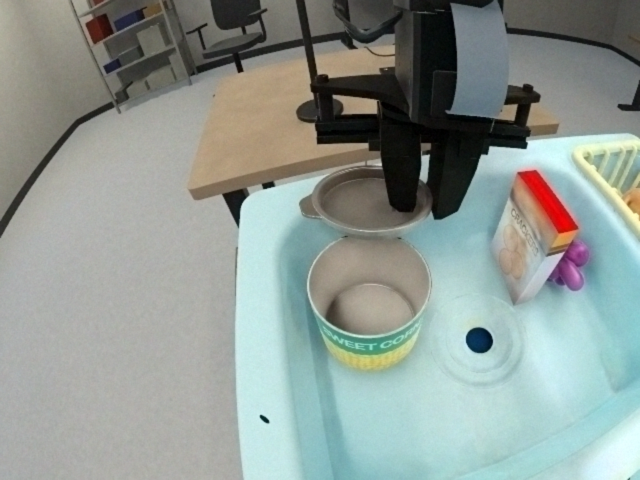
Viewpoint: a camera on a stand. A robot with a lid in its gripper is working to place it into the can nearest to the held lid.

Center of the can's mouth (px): (369, 278)
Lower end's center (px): (372, 206)
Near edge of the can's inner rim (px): (369, 335)
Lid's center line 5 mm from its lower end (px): (372, 198)
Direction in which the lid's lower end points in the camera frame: [0.09, 0.75, 0.65]
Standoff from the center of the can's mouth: 10 mm
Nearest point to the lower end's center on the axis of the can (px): (368, 266)
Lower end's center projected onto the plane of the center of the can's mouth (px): (372, 220)
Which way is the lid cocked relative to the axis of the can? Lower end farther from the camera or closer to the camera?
Closer
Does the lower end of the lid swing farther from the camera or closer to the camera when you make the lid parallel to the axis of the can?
Farther
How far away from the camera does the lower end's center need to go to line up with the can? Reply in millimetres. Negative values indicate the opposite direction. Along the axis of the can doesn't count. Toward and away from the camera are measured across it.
-38
